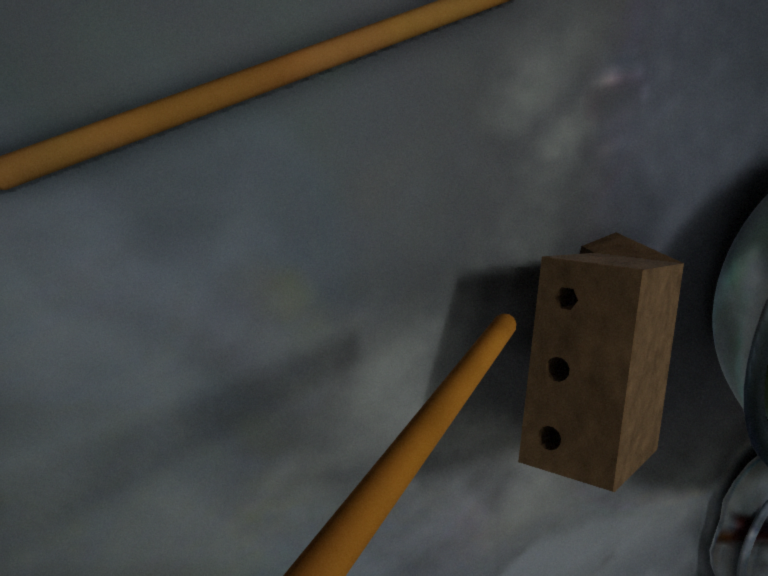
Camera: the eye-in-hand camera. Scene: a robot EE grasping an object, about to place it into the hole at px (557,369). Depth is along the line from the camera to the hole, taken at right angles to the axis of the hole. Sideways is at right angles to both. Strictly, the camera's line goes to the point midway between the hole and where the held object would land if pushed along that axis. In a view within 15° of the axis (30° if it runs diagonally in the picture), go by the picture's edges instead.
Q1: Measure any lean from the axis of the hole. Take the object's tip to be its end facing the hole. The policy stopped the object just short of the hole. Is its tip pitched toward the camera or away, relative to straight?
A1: Its tip is pitched away from the camera.

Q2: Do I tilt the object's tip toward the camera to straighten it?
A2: Yes.

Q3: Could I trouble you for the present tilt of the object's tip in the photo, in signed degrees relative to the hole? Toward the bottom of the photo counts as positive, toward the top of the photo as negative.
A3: -17°

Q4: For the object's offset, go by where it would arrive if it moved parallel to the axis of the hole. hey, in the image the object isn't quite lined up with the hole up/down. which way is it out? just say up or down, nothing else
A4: up
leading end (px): [506, 322]
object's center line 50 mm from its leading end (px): [444, 404]
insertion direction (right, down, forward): [0.58, -0.06, 0.81]
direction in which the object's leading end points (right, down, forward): [0.42, -0.31, 0.85]
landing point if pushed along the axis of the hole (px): [554, 310]
